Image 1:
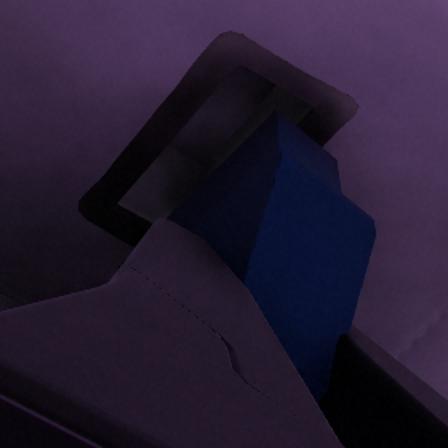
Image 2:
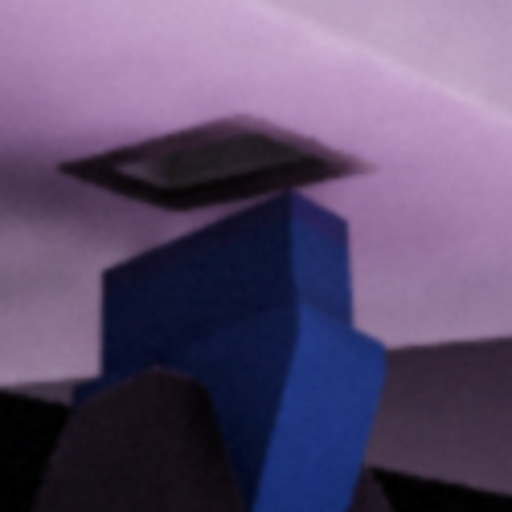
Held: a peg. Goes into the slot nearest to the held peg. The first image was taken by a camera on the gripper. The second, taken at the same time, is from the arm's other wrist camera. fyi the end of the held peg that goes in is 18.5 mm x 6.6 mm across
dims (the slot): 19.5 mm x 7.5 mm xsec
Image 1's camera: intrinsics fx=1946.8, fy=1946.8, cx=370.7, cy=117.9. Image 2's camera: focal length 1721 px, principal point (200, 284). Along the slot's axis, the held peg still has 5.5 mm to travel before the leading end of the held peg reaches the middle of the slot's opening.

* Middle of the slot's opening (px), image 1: (211, 160)
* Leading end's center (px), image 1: (226, 213)
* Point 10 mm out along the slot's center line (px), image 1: (194, 244)
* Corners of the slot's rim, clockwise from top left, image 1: (238, 61), (318, 109), (186, 251), (109, 208)
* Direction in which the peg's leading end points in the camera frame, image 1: [-0.09, -0.44, 0.89]
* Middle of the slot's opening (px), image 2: (207, 168)
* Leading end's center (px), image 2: (221, 246)
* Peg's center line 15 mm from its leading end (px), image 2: (226, 437)
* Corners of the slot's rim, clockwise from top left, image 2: (90, 172), (254, 130), (334, 164), (167, 200)
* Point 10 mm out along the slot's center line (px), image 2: (187, 298)
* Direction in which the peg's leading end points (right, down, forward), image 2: [-0.02, -0.90, 0.44]
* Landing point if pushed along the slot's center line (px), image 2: (231, 175)
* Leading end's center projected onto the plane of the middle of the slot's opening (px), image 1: (235, 168)
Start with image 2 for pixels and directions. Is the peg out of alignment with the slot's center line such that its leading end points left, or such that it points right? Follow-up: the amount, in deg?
Left, 9°
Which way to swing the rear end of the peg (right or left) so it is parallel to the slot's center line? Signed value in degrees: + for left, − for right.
9
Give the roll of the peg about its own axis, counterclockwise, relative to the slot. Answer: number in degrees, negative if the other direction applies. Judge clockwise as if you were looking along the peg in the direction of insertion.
-8
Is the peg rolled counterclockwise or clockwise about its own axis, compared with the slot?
Clockwise
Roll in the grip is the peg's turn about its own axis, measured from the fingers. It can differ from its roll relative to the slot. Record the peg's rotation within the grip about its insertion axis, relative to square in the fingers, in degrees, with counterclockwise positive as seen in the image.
-8°
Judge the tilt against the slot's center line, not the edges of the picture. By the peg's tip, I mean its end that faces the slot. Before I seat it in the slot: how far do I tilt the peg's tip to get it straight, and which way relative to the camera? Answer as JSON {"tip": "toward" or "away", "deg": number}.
{"tip": "toward", "deg": 13}
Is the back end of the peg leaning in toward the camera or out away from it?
toward
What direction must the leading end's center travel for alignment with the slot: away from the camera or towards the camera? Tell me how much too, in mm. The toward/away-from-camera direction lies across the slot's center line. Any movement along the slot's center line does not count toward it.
Towards, 0.8 mm
